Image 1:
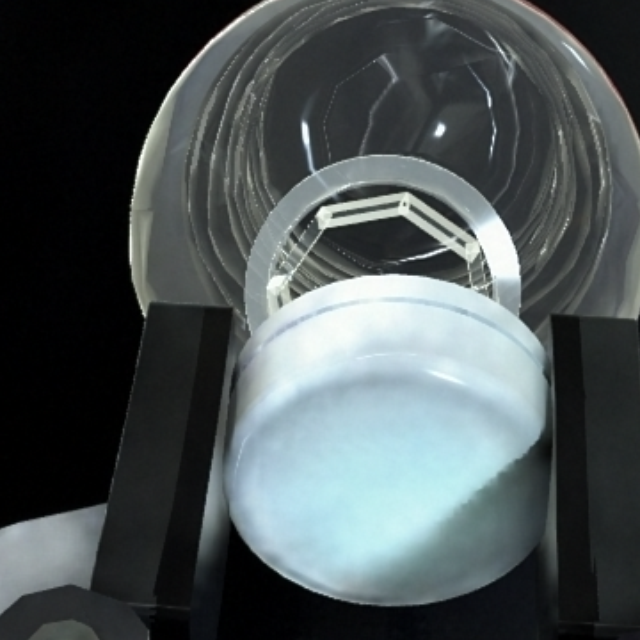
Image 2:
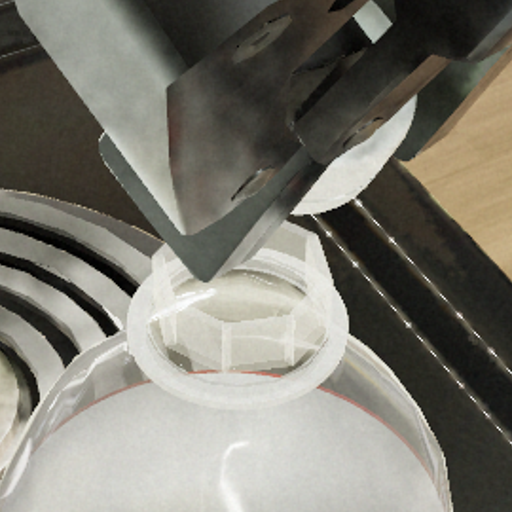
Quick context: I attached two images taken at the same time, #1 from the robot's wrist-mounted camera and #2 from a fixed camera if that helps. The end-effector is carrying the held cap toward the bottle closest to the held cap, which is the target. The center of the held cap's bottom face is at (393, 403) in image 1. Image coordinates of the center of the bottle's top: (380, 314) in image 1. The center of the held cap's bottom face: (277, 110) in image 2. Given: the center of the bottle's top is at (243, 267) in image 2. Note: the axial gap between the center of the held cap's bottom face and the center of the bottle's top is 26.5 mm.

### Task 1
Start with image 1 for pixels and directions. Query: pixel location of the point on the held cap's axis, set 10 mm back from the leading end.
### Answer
(387, 481)
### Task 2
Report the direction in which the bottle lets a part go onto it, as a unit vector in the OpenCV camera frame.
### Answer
[0.07, -0.17, 0.98]
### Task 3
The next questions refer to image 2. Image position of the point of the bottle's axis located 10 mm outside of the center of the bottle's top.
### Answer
(244, 209)
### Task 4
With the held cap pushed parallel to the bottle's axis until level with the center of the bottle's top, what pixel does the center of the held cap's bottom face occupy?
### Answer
(271, 270)
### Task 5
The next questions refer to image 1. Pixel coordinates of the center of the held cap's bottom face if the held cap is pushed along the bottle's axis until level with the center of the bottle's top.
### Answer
(402, 343)
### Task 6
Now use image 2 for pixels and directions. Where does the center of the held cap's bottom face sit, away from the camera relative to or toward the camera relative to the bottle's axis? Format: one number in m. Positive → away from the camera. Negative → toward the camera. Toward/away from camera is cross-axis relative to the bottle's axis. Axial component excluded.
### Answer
-0.0003
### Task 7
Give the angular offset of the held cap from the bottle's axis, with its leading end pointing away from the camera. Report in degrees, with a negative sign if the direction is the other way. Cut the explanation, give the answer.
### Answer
19
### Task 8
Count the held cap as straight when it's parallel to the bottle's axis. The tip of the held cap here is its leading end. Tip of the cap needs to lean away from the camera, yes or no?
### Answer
No
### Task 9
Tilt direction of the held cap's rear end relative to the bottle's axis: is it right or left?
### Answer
Right
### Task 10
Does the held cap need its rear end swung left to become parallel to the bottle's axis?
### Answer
Yes
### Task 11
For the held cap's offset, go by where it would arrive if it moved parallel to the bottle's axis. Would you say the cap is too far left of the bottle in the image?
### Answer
No
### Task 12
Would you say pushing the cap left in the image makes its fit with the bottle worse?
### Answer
No
